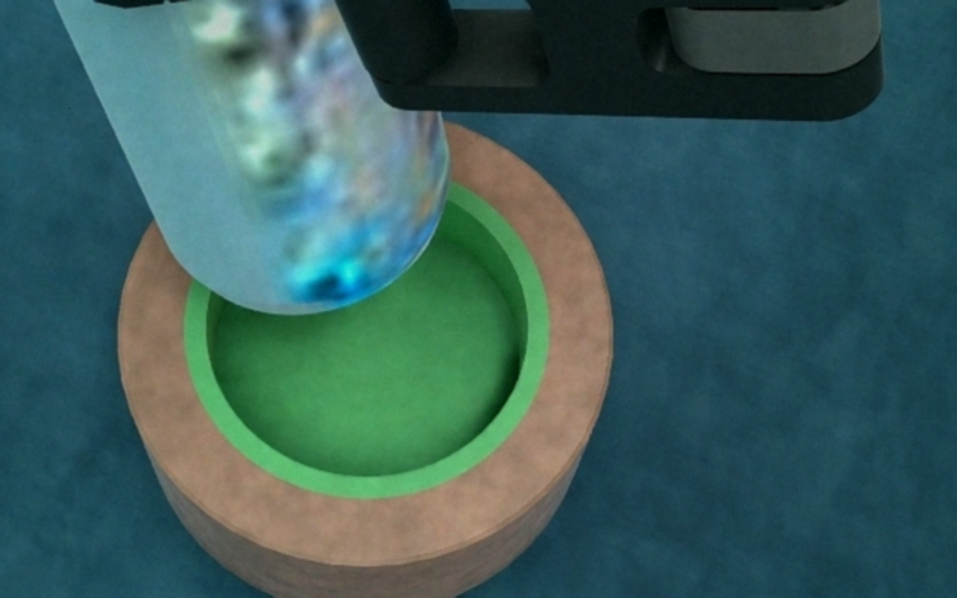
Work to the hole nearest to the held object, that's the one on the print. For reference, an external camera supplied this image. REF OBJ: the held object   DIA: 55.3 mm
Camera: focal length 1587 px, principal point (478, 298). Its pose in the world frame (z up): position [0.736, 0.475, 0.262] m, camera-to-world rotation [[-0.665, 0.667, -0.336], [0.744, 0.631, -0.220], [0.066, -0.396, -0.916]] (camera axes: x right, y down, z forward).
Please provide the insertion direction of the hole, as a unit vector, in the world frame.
[0.00, 0.00, -1.00]
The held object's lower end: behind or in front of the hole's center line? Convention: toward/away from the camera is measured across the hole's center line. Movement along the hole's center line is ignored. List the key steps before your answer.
Leading end at (312, 207), hole at (368, 322)
Gap along the axis ≈ 8.3 mm
Pushed straight in, it lands at (313, 226)
Its miss has a component of 97.6 px away from the viewer
Scale that way ≈ 4.73 px/mm
Offset = 97.6 / 4.73 = 20.6 mm
So: behind
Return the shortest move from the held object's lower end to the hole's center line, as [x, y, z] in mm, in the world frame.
[7.4, 21.6, 0.0]
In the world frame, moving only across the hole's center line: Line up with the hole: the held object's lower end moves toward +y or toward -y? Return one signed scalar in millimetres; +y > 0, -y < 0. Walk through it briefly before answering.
Move to the right ≈ 9.9 mm, along [-0.71, 0.70, 0.00]
Move away from the viewer ≈ -20.6 mm, along [-0.70, -0.71, 0.00]
y: 9.9 × 0.7 + -20.6 × -0.71 = 21.6 mm
So: 21.6
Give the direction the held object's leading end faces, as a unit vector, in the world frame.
[0.03, 0.28, -0.96]
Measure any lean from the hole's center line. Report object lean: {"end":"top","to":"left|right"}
{"end":"top","to":"left"}
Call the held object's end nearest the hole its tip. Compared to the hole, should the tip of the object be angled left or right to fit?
Left.
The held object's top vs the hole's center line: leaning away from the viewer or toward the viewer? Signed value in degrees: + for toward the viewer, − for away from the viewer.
-13
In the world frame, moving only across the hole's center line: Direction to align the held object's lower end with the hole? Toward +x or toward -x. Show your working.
Move to the right ≈ 9.9 mm, along [-0.71, 0.70, 0.00]
Move away from the viewer ≈ -20.6 mm, along [-0.70, -0.71, 0.00]
x: 9.9 × -0.71 + -20.6 × -0.7 = 7.4 mm
So: +x
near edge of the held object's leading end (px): (309, 317)
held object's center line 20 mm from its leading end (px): (289, 137)
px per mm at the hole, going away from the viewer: 4.8
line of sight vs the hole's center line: 23°
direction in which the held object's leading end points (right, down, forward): [0.12, 0.58, 0.81]
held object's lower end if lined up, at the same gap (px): (368, 305)
